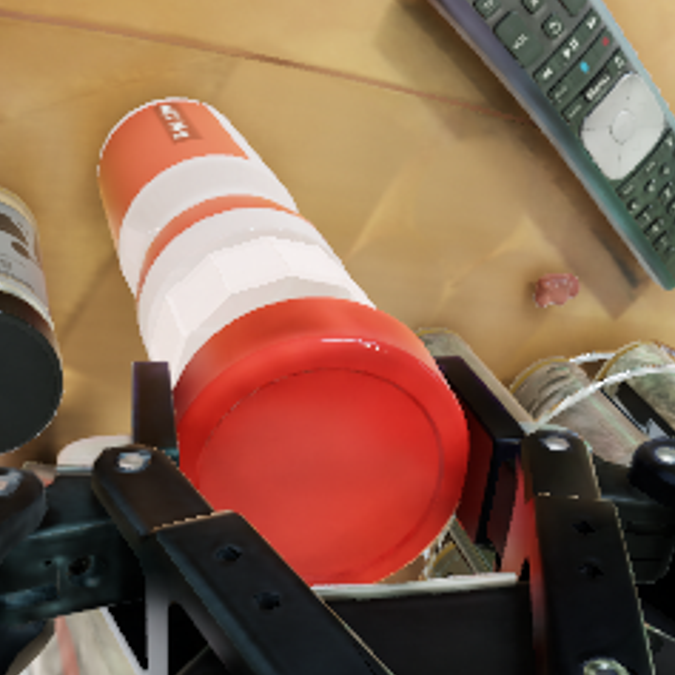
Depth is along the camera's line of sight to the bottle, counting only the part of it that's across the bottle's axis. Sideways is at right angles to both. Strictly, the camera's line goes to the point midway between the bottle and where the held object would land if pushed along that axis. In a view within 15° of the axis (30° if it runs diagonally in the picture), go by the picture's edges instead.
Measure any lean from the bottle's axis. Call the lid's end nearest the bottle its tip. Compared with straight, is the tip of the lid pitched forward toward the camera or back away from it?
The tip is pitched back away from the camera.
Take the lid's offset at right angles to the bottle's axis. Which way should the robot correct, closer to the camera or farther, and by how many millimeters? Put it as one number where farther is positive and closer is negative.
-1.9 mm
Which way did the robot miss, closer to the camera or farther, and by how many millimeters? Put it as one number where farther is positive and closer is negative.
+1.9 mm
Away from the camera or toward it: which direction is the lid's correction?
Toward the camera.
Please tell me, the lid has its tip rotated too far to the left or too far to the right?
Too far to the right.
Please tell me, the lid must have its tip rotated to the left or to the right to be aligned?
To the left.
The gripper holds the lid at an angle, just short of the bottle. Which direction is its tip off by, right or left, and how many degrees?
Right, 6 degrees
